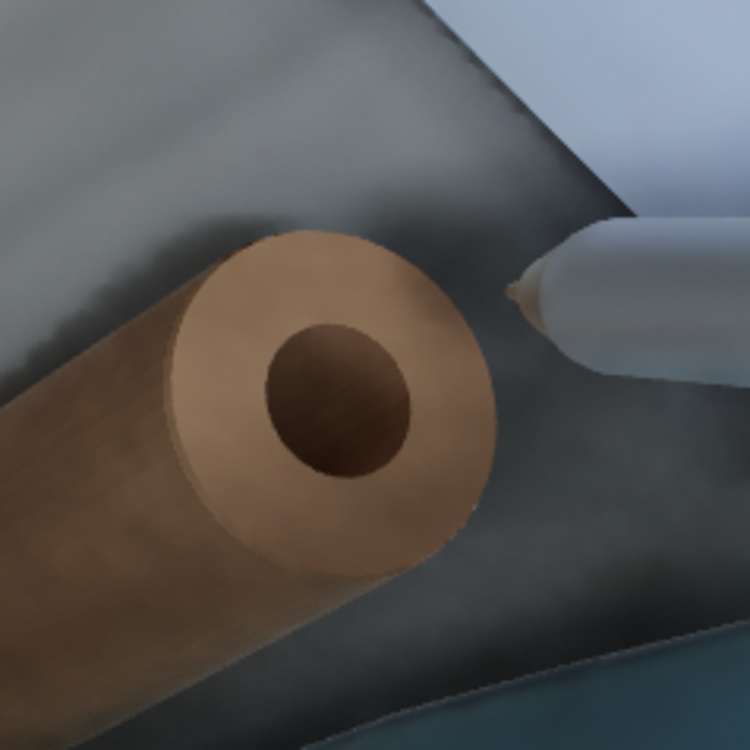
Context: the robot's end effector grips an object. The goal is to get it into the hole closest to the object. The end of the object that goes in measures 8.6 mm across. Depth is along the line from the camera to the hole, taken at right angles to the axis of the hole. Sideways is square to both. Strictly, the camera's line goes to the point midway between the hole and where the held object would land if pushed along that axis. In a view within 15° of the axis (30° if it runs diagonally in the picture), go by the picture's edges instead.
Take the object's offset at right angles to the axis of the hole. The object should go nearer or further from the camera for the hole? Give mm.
Further, 7.9 mm.

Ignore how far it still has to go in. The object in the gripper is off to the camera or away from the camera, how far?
To the camera, 7.9 mm.

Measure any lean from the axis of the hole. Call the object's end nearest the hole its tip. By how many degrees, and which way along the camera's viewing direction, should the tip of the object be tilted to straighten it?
15° toward the camera

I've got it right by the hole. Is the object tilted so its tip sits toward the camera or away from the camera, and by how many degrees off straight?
Tip away from the camera, 15°

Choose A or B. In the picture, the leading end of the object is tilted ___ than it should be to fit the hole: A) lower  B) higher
B

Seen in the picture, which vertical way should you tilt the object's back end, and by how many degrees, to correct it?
Up, 15°
